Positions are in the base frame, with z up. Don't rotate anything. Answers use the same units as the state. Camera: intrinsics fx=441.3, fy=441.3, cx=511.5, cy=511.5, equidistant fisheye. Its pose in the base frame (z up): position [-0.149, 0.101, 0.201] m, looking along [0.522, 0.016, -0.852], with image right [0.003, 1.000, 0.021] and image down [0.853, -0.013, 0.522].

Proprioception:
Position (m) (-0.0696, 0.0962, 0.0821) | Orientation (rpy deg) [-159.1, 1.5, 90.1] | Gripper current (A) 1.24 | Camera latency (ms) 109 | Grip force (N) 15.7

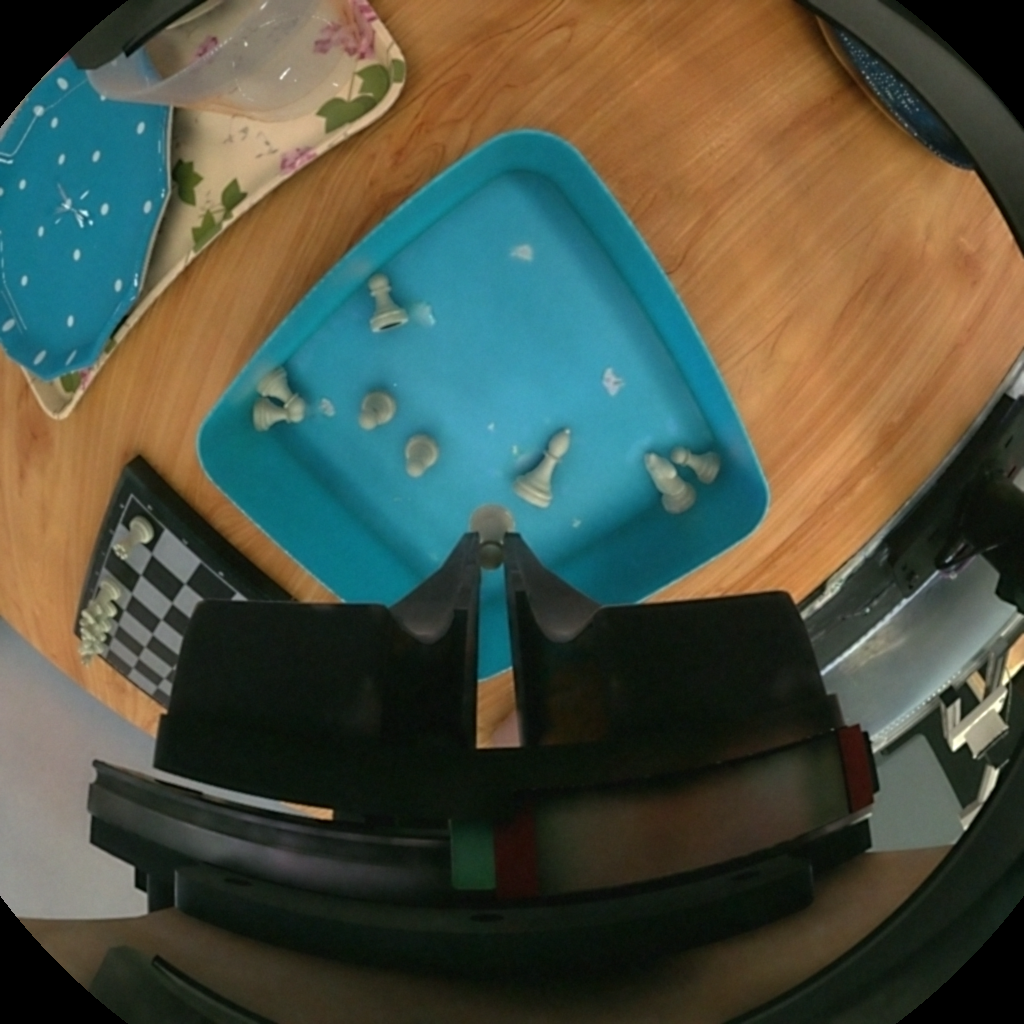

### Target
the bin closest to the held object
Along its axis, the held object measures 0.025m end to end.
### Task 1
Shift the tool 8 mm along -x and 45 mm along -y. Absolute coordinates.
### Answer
(-0.0776, 0.0512, 0.0821)
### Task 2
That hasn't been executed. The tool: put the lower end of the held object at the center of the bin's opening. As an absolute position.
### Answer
(-0.0839, 0.0944, 0.0769)
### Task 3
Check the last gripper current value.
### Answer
1.24 A
